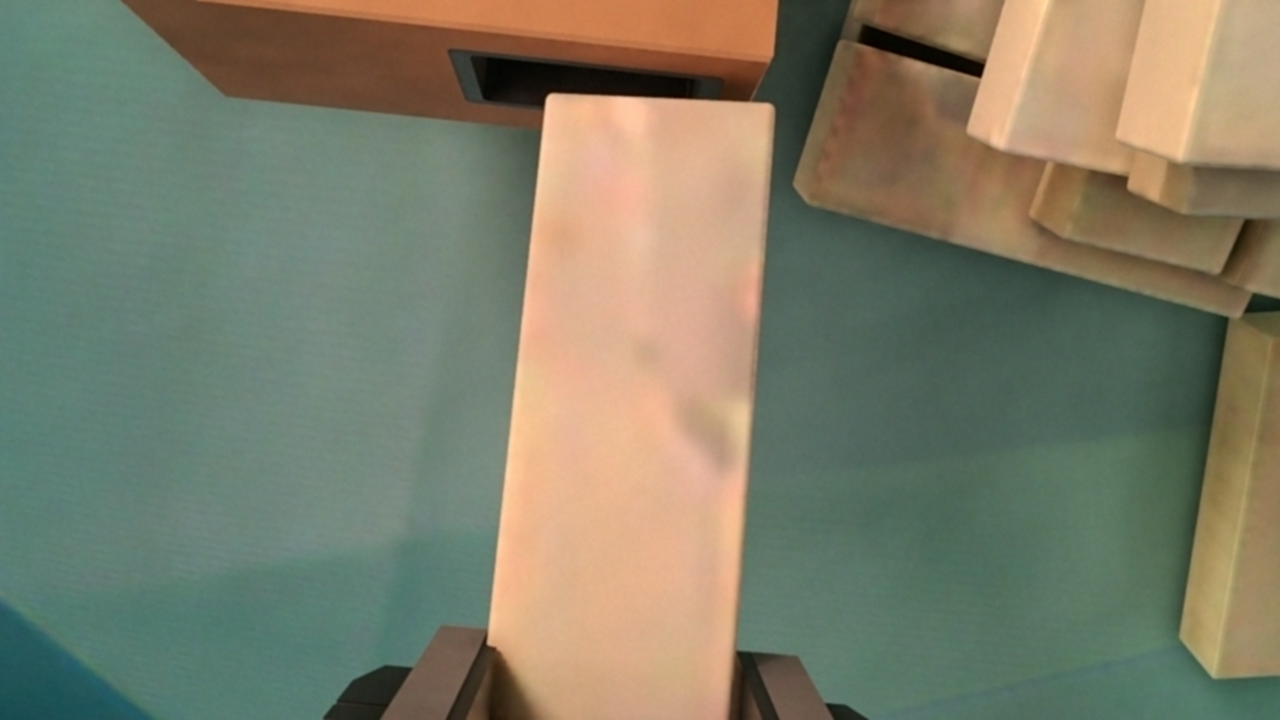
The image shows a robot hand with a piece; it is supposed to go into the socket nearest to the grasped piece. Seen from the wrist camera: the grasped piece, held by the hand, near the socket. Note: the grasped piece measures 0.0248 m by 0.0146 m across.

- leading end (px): [664, 121]
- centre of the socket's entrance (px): [586, 90]
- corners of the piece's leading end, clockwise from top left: [545, 90], [776, 100], [771, 150], [567, 140]
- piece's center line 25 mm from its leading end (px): [644, 337]
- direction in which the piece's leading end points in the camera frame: [0.09, -0.98, 0.15]
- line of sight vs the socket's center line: 72°

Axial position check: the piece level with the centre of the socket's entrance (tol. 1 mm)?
no
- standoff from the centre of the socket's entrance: 4 mm
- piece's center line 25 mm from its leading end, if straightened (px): [644, 339]
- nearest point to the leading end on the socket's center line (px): [583, 125]
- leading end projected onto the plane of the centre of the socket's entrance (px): [667, 86]

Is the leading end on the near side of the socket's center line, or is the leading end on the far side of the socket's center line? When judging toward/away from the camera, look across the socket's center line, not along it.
near side

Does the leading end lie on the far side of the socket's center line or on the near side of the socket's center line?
near side

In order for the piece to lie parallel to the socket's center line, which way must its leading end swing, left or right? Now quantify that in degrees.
0°

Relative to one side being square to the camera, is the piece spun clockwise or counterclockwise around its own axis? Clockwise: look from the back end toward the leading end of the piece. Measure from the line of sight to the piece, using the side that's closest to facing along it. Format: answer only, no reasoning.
counterclockwise

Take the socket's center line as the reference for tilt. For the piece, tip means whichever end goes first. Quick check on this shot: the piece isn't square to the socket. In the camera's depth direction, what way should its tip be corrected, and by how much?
Toward the camera, 5°

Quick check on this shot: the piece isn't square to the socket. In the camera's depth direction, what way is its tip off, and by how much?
Away from the camera, 5°

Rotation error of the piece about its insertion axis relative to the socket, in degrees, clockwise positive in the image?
-9

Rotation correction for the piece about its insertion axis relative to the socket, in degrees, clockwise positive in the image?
+9
